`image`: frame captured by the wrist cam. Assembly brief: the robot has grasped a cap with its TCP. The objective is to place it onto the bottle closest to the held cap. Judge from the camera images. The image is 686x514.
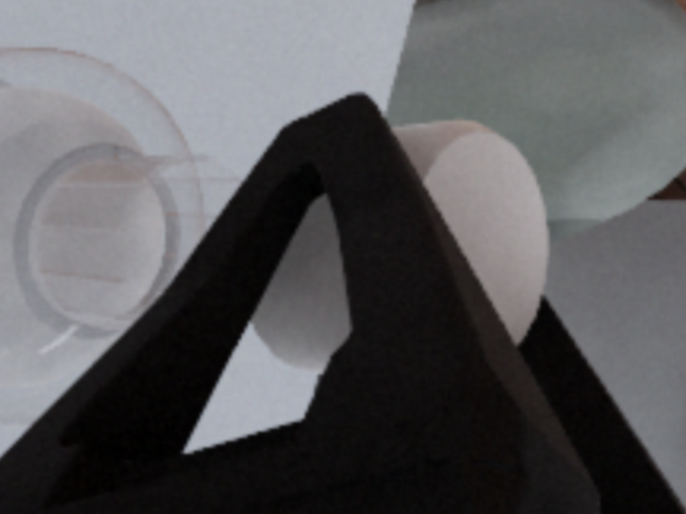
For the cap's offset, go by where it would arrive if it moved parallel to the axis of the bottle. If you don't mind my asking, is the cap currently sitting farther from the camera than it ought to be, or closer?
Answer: farther

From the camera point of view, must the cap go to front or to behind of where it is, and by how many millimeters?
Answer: To front, 3.7 mm

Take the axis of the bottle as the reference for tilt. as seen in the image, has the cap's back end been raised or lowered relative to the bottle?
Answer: it's been raised.

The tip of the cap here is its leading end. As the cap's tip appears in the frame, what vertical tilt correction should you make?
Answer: Tip tilted up

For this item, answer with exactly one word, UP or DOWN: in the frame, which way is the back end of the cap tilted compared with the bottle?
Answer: UP
